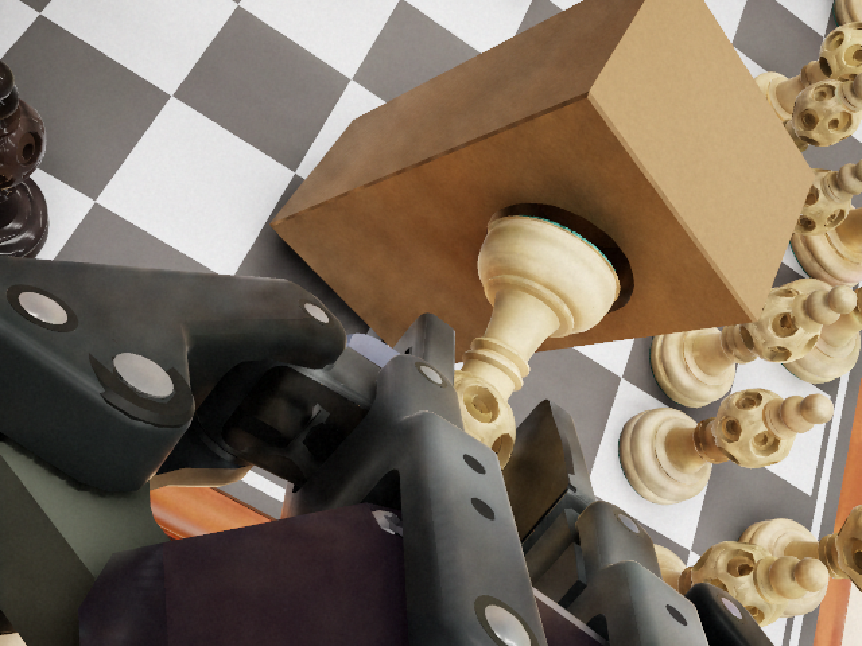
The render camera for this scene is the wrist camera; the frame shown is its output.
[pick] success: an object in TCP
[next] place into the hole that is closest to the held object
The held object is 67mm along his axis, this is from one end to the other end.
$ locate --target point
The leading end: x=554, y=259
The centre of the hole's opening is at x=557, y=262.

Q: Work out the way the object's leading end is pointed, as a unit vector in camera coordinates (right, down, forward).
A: [0.48, -0.80, 0.37]

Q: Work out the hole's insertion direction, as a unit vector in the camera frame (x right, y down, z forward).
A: [0.46, -0.74, 0.49]

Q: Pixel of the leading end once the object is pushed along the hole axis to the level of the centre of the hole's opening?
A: x=561, y=247

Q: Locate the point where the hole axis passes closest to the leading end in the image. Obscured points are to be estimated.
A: x=550, y=275

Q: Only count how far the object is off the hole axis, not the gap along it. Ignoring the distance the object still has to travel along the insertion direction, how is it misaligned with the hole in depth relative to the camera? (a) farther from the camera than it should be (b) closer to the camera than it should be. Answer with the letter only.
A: b

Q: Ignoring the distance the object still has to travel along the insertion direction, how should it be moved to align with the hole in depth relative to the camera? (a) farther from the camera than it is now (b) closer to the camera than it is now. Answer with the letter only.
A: a

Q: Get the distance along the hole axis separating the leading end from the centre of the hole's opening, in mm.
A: 3.6 mm

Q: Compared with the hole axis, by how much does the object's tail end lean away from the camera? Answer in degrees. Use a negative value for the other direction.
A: +8

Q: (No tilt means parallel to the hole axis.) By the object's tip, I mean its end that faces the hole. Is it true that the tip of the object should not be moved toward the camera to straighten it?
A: Yes
